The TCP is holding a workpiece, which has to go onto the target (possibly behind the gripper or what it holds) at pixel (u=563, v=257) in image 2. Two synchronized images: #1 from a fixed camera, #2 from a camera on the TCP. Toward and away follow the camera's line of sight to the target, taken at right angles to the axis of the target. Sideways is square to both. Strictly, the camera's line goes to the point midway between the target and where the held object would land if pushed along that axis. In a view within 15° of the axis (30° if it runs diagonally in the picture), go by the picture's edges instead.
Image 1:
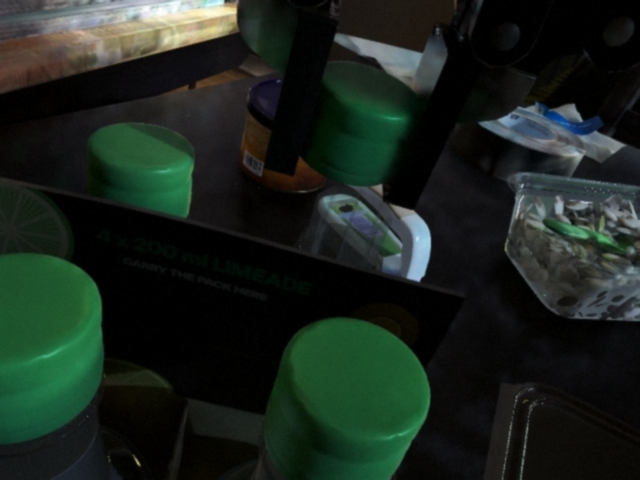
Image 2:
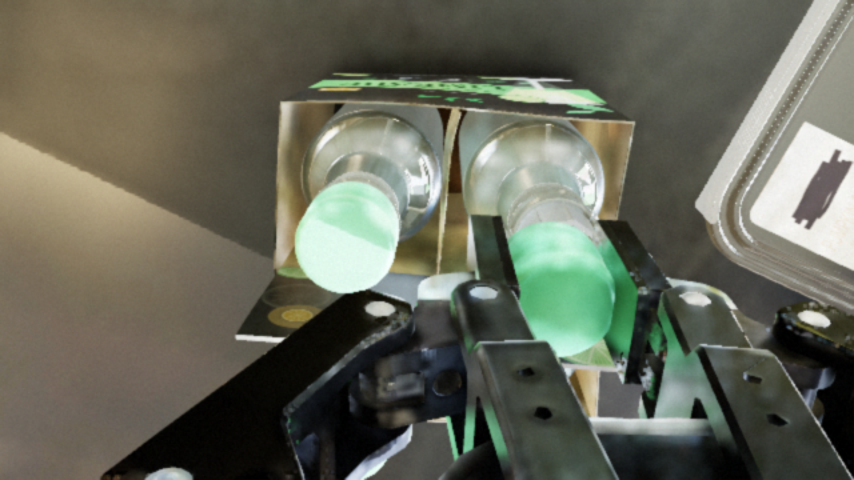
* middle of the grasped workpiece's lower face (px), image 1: (344, 155)
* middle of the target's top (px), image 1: (354, 206)
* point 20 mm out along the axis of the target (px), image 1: (377, 136)
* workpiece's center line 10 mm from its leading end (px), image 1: (357, 119)
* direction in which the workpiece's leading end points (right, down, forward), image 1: [-0.27, 0.72, 0.64]
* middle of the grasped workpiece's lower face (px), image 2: (545, 270)
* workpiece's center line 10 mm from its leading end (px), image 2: (553, 290)
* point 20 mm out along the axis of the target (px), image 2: (576, 288)
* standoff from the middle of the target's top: 12.7 mm
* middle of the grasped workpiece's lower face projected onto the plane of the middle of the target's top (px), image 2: (539, 251)
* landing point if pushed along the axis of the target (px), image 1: (332, 198)
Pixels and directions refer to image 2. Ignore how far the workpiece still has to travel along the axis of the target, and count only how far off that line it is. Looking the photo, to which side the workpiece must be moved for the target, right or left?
Right
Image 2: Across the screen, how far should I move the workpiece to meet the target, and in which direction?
5.0 mm to the right
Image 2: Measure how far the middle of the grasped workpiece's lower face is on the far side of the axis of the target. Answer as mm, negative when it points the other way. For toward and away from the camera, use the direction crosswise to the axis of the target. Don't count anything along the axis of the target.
-3.7
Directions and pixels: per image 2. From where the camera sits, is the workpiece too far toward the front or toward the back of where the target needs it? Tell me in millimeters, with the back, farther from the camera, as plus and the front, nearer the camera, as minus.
-3.7 mm
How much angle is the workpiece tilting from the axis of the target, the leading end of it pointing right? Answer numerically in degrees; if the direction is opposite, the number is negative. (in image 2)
0
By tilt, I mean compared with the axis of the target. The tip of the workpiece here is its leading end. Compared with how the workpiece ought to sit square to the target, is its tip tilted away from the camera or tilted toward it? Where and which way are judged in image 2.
Toward it
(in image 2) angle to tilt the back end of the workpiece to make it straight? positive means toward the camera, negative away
+6°
